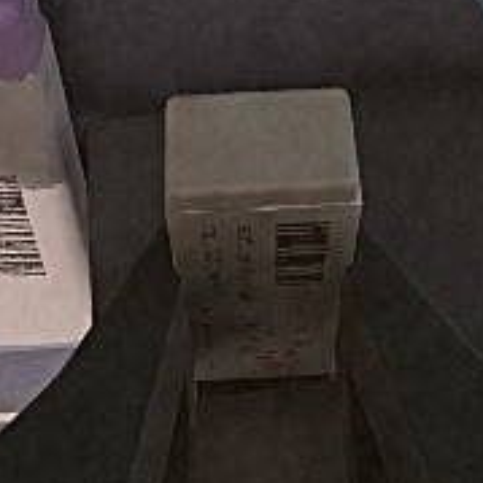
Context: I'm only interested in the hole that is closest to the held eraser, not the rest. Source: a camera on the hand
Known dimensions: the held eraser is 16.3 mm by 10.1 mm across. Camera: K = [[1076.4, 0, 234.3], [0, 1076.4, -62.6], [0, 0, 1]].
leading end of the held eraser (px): (260, 338)
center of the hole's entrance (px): (266, 335)
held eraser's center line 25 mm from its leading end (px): (260, 258)
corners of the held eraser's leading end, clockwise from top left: (194, 303), (322, 296), (329, 376), (196, 383)
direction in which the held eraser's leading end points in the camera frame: [0.02, 0.62, 0.79]
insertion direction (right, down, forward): [0.03, 0.72, 0.70]
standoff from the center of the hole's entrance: 3.5 mm
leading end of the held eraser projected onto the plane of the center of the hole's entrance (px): (261, 351)
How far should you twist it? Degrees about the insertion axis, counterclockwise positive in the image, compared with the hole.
+5
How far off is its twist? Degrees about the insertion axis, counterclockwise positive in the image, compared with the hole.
-5
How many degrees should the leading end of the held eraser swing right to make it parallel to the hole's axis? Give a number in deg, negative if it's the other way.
1
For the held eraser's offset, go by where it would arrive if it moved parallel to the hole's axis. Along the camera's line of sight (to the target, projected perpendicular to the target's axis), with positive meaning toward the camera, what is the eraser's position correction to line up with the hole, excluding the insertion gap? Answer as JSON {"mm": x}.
{"mm": -2.1}
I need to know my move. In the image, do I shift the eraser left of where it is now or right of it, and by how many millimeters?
Right of it, 0.7 mm
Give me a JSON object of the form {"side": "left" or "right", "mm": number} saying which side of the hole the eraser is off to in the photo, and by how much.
{"side": "left", "mm": 0.7}
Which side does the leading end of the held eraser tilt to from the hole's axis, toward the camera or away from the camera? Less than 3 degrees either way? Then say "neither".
away
